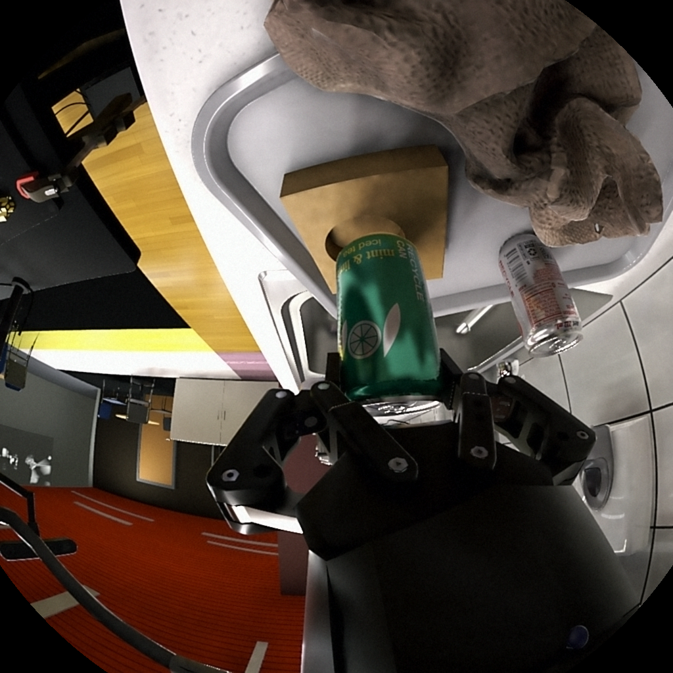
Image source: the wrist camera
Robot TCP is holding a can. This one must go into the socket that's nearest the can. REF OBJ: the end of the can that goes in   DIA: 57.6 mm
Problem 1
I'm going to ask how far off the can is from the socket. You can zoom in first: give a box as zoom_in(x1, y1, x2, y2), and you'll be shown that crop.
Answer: zoom_in(160, 80, 520, 440)
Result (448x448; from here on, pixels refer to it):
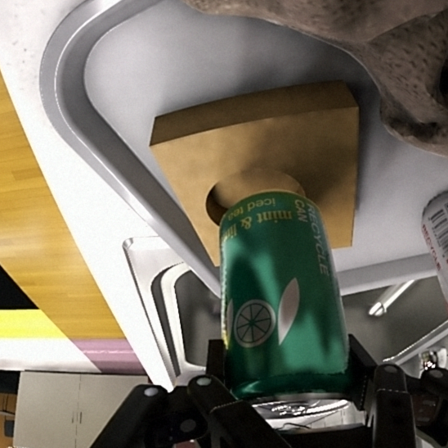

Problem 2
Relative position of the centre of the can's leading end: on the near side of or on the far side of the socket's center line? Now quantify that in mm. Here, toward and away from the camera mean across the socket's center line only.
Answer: 5 mm to the near side

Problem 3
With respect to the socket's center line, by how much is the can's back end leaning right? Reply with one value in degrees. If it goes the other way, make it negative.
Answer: 0
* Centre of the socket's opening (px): (256, 205)
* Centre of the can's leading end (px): (270, 217)
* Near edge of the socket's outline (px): (250, 168)
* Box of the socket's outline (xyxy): [205, 168, 305, 235]
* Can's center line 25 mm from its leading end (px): (275, 253)
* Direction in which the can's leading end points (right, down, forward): [-0.03, -0.92, 0.40]
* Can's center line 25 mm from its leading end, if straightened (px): (274, 253)
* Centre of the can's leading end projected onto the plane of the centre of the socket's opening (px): (267, 198)
